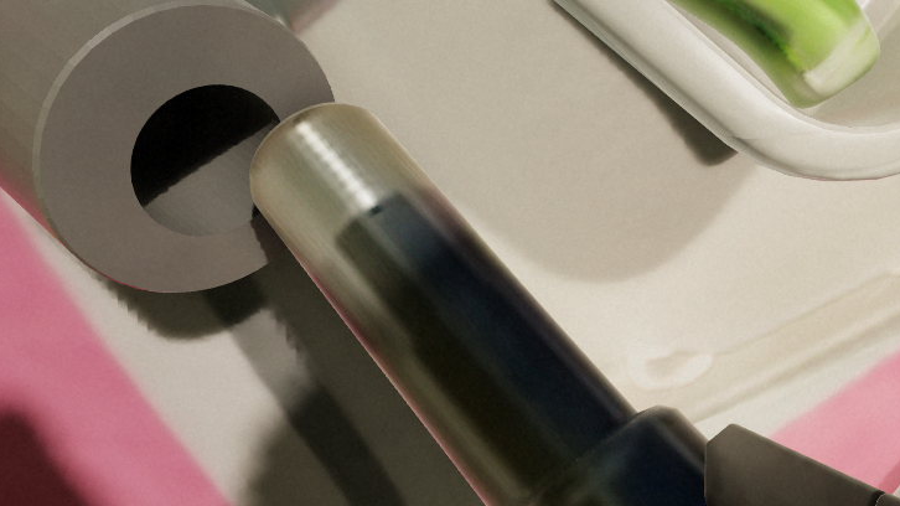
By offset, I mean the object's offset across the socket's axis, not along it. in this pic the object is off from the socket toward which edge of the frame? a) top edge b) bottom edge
a
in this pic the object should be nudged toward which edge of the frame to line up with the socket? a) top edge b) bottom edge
b
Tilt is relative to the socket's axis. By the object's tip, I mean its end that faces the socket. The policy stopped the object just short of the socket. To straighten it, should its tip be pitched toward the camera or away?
Its tip should be pitched away from the camera.
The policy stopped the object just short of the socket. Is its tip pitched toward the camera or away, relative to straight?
Its tip is pitched toward the camera.
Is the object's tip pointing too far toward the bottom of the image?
No
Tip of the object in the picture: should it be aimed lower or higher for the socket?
lower
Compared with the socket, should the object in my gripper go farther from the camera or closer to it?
It should go closer to the camera.
